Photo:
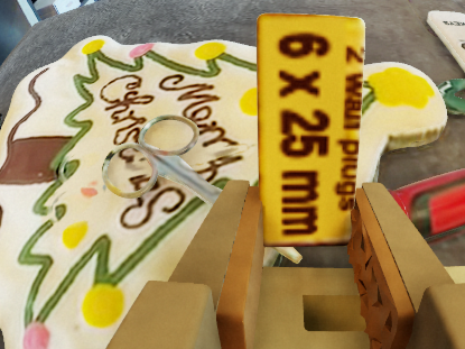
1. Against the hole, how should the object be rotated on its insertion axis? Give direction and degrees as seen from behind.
Clockwise 5°
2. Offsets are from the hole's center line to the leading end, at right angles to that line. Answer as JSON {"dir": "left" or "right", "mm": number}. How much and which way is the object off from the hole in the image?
{"dir": "left", "mm": 11}
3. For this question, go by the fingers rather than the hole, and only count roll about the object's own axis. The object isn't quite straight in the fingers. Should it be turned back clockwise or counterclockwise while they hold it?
It should be turned back clockwise, 4 degrees.
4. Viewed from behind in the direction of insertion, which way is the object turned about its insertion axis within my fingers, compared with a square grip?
Anticlockwise
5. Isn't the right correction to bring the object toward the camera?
Yes
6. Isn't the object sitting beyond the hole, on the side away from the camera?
Yes
